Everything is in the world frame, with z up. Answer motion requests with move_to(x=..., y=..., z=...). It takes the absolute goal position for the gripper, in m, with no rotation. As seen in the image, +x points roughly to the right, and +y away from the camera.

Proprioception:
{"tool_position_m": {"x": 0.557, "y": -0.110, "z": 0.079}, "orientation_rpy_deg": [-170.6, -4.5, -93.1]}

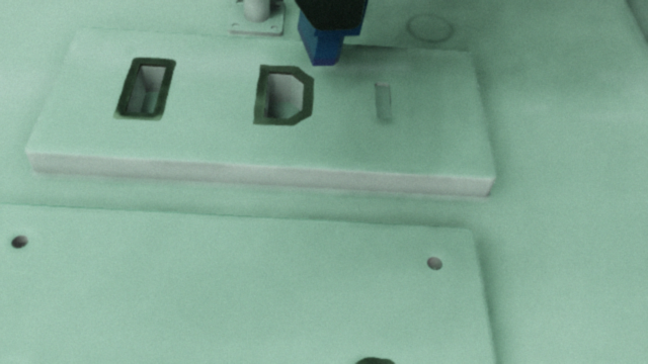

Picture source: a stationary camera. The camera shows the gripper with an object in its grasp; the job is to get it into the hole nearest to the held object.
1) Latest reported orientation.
[-170.6, -4.5, -93.1]
